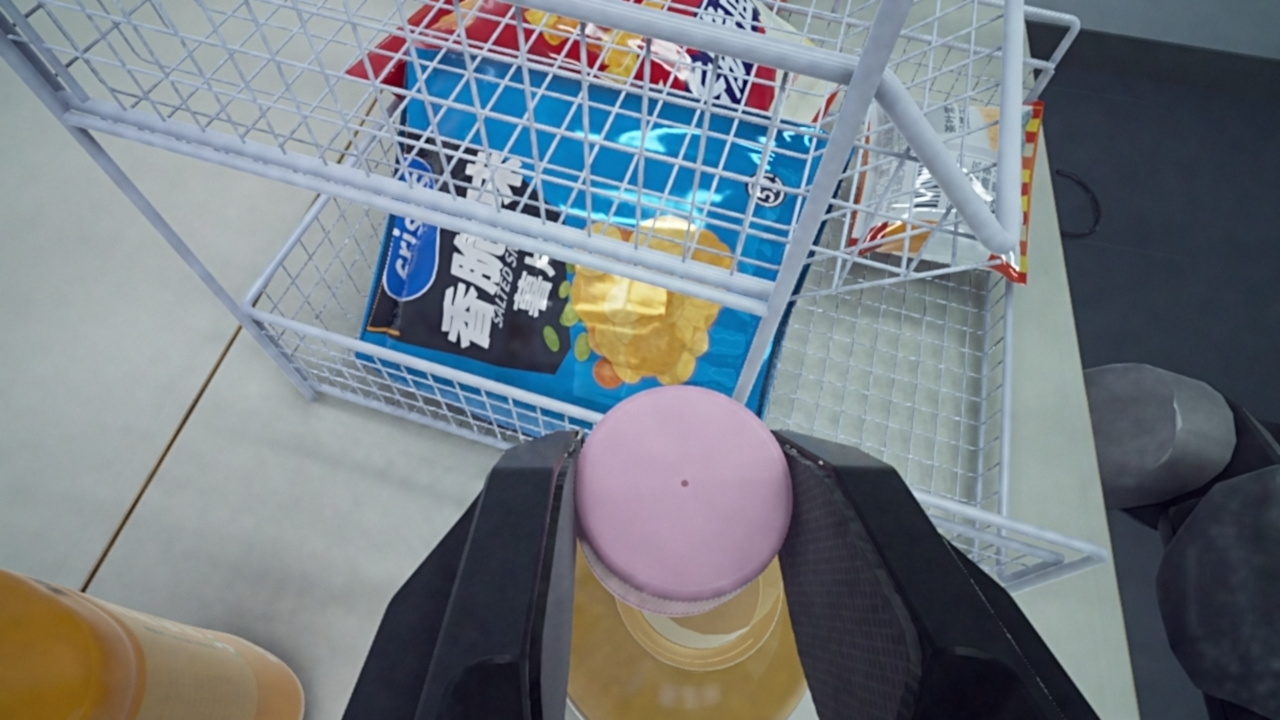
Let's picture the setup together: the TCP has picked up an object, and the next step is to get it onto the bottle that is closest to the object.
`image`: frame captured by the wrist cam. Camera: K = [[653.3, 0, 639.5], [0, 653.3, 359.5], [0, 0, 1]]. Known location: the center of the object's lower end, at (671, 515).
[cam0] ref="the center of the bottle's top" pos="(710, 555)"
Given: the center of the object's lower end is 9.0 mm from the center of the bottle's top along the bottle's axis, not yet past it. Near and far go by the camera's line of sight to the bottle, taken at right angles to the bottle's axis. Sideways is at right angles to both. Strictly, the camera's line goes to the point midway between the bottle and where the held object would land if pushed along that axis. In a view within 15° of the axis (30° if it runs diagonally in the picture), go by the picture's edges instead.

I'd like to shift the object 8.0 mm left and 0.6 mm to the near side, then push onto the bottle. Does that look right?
No. That move goes the wrong way. Swing the object's back end 3 degrees to the far side, pivoting on its bottom. Move the object 8.0 mm right and 0.6 mm to the near side. Then push it straight on.
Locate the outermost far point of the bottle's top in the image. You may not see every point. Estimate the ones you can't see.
(737, 490)
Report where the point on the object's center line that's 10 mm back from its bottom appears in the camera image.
(678, 498)
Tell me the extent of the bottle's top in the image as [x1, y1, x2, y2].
[636, 484, 784, 635]
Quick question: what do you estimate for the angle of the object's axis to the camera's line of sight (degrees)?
14
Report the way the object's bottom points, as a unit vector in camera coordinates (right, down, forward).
[-0.05, 0.44, 0.90]
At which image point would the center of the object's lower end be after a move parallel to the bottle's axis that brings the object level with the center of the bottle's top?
(667, 530)
